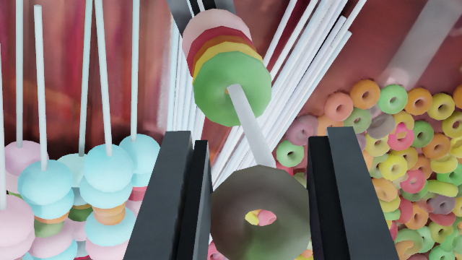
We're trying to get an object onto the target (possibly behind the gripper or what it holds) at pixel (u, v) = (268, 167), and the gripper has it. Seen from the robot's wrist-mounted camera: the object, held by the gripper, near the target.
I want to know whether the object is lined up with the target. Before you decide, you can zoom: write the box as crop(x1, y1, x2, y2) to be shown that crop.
crop(200, 110, 350, 260)
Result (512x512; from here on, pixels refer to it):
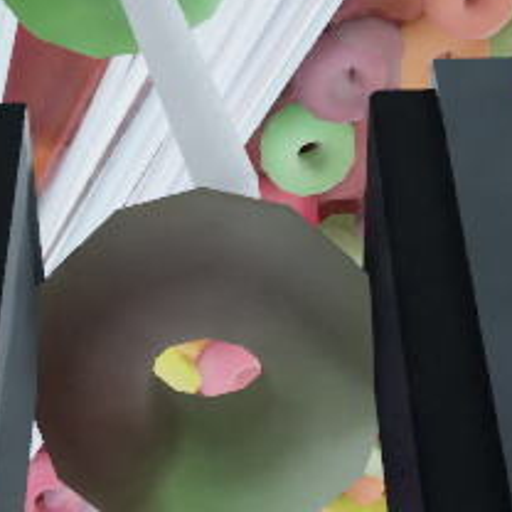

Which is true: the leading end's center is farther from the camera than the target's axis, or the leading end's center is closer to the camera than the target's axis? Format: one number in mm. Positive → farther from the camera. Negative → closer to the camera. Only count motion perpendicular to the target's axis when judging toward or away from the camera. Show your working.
Leading end at [207, 328], target at [233, 197]
Gap along the axis ≈ 4.6 mm
Pushed straight on, it lands at [187, 276]
Its miss has a component of 55.1 px farther from the camera
Scale that way ≈ 15.27 px/mm
Offset = 55.1 / 15.27 = 3.6 mm
Answer: +3.6

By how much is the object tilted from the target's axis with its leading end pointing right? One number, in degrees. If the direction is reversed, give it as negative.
+10

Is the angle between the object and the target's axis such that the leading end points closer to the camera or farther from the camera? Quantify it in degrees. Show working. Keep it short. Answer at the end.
Leading end at [207, 328]
10 mm back along its center line: [207, 440]
If it were straight, that would be at [257, 461]
The difference has a component of 33.1 px closer to the camera
At about 16.17 px/mm, that's 33.1 / 16.17 = 2.0 mm
Its rear end leans asin(2.0 / 10) = 12° that way, so its leading end points farther from the camera
Answer: farther, 12°
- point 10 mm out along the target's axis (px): [285, 313]
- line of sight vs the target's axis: 37°
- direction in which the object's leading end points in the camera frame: [0.05, -0.37, 0.93]
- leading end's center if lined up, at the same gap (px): [256, 247]
